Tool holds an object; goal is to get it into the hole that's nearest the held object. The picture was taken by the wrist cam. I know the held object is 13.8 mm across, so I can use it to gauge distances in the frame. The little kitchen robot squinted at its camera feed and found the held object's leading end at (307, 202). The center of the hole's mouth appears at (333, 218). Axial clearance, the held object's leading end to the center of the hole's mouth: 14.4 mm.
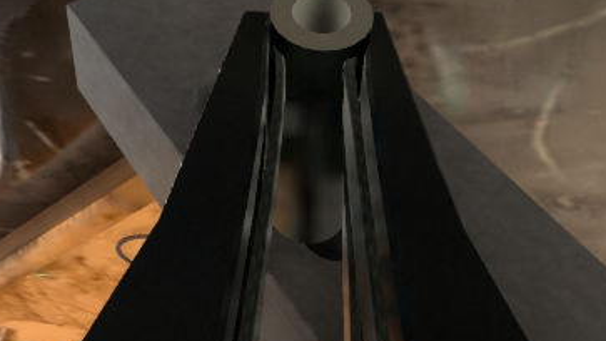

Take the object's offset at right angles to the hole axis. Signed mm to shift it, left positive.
-5.2 mm
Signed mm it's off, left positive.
5.2 mm
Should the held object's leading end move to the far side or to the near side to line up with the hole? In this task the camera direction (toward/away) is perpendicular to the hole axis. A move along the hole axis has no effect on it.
far side
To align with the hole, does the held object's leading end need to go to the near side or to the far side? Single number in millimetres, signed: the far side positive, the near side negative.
6.1
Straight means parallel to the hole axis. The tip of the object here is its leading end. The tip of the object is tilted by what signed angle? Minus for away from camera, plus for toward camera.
+6°
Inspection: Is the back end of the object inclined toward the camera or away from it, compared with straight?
The back end is inclined 6° away from the camera.
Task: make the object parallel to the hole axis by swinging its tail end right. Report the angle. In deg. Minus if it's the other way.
7
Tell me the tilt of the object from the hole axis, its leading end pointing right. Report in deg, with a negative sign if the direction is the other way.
7
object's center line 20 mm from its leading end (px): (313, 121)
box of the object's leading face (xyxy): [265, 164, 349, 243]
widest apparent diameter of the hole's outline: 84 px
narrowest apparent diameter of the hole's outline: 75 px
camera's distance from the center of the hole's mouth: 13.8 cm
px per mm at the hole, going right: 5.5
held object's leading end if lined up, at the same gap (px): (346, 180)
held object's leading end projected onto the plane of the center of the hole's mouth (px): (297, 239)
